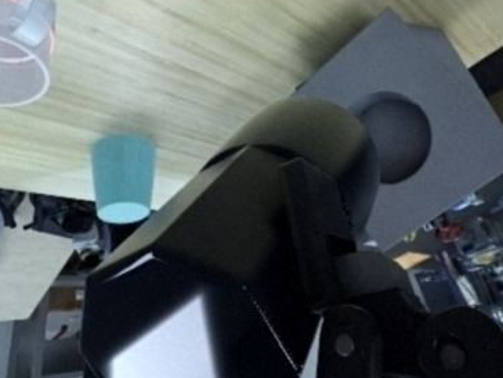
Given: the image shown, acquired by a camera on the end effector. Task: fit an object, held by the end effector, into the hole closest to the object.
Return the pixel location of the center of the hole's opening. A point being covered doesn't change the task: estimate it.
(381, 137)

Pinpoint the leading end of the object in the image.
(303, 169)

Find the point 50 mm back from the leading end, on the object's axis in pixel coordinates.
(277, 208)

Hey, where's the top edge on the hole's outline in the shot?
(380, 91)

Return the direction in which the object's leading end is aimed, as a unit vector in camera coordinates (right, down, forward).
[0.29, -0.24, 0.93]

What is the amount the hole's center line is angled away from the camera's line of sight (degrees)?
13°

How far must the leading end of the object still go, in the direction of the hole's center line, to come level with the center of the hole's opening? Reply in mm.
Hard to tell when looking along the axis: about 130 to 166 mm. A side view would help.

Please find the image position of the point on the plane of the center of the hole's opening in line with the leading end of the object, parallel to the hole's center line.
(373, 171)

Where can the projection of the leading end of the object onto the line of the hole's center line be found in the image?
(316, 115)

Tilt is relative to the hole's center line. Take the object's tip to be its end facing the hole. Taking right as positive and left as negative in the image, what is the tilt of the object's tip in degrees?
-10°

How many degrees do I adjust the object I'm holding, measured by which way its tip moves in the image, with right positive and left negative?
10°

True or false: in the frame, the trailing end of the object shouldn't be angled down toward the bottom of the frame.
True

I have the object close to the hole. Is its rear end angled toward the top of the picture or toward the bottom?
Bottom

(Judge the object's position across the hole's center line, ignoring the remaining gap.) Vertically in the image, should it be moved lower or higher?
Higher

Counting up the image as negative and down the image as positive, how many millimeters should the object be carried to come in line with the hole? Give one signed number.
-28 mm
